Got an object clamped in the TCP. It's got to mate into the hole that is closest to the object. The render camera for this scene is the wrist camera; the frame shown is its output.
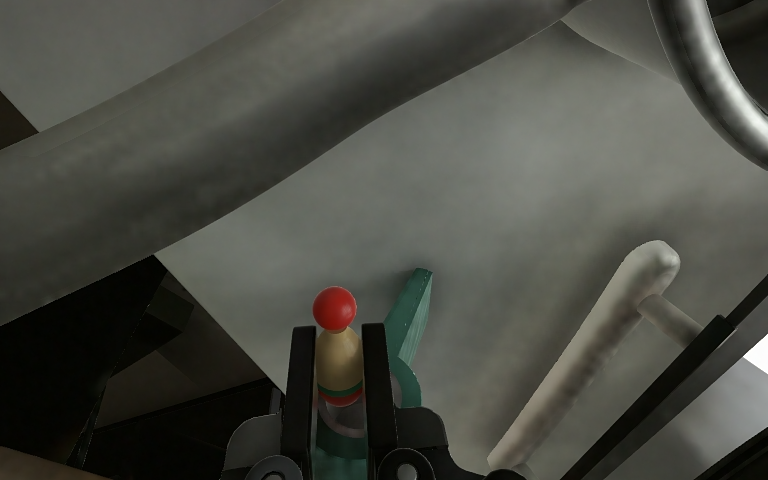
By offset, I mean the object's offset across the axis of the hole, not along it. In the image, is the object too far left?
Yes

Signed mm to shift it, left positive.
-5.5 mm

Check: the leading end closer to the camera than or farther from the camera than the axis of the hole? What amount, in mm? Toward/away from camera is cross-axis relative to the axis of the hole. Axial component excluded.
0.3 mm closer

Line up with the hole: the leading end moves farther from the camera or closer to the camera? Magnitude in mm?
0.3 mm farther

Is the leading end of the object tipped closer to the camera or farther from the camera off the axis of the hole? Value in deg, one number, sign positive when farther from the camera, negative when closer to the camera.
-2
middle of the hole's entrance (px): [359, 395]
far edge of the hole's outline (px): [357, 366]
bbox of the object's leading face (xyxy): [321, 372, 362, 409]
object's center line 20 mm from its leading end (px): [338, 347]
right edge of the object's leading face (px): [362, 387]
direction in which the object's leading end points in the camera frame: [0.00, 0.83, 0.56]
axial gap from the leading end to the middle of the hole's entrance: 4.8 mm
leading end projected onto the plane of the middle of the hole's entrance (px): [343, 398]
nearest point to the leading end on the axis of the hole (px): [359, 386]
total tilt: 2°
